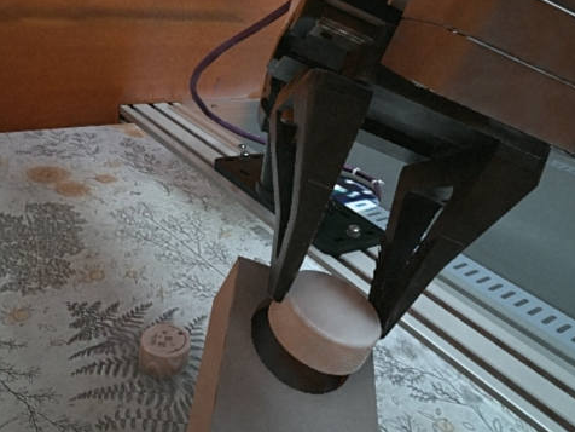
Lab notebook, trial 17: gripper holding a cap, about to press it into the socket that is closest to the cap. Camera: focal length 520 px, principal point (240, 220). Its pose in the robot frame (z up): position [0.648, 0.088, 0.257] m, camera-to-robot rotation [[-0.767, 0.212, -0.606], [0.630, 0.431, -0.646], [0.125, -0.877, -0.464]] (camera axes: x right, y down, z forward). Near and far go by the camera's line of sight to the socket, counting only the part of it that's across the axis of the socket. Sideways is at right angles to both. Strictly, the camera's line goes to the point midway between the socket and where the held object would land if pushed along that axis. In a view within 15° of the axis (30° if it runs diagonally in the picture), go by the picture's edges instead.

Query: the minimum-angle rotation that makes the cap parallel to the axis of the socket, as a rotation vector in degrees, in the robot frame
[-9, 8, -3]
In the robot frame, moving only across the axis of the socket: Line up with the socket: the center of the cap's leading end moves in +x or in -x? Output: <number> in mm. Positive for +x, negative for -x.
4.1
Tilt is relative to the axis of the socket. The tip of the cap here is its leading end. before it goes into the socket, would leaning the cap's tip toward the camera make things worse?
yes
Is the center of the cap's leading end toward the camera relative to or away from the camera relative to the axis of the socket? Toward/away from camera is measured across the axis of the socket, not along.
Away
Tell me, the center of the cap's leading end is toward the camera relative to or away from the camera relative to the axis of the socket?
Away
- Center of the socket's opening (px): (303, 339)
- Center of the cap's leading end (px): (316, 331)
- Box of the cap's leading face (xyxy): [268, 293, 364, 375]
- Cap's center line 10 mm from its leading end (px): (329, 312)
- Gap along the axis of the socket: 4.4 mm
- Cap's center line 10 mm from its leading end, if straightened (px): (329, 317)
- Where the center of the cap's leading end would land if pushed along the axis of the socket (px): (311, 337)
